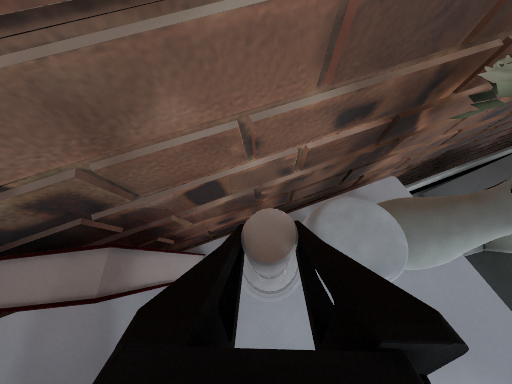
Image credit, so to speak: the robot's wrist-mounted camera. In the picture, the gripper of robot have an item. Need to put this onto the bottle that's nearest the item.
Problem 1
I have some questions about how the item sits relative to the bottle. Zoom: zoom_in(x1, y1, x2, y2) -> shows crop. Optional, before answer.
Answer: zoom_in(220, 190, 340, 310)
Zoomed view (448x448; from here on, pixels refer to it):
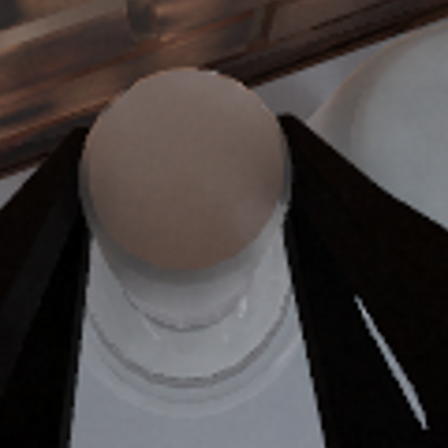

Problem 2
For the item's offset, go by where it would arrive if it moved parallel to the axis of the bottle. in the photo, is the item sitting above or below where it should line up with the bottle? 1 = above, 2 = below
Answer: 1

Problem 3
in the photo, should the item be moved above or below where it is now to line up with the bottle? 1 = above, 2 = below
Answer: 2

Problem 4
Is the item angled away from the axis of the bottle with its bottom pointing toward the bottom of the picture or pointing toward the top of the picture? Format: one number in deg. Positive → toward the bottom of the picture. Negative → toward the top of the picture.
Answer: 10

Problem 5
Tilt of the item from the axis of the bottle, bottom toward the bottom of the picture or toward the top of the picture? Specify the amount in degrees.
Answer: 10° down

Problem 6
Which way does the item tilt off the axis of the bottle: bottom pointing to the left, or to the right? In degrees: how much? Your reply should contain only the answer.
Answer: 1° left

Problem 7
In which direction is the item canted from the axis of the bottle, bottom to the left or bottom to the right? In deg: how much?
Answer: 1° left
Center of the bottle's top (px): (183,243)
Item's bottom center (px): (183,210)
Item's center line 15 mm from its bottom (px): (183,188)
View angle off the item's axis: 15°
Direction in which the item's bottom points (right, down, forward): [0.06, 0.56, 0.82]
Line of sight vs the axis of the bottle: 2°
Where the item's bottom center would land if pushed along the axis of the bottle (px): (182,213)
